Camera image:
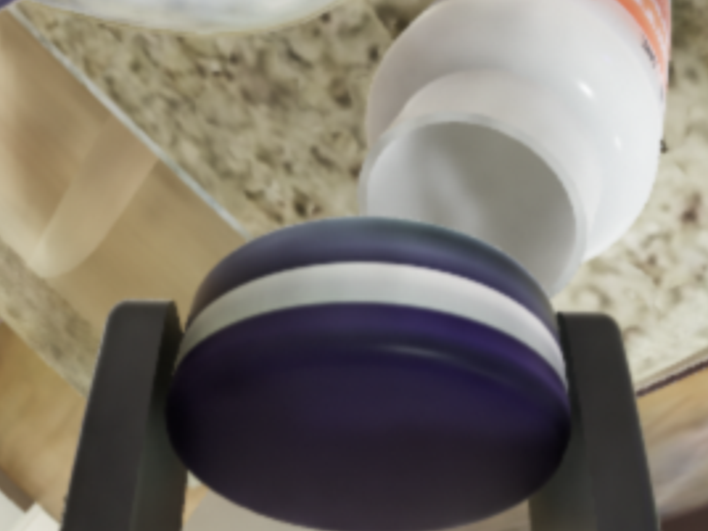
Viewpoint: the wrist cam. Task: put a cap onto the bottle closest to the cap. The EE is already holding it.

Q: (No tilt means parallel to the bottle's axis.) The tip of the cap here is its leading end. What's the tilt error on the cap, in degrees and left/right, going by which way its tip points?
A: 22° left

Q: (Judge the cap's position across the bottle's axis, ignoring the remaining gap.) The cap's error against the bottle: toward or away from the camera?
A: Toward

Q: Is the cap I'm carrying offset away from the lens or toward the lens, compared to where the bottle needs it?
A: It's offset toward the lens.

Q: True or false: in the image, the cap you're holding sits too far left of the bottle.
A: True

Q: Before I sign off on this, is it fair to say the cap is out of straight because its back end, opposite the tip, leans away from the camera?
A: Yes

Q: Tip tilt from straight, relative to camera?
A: 2° toward the camera.
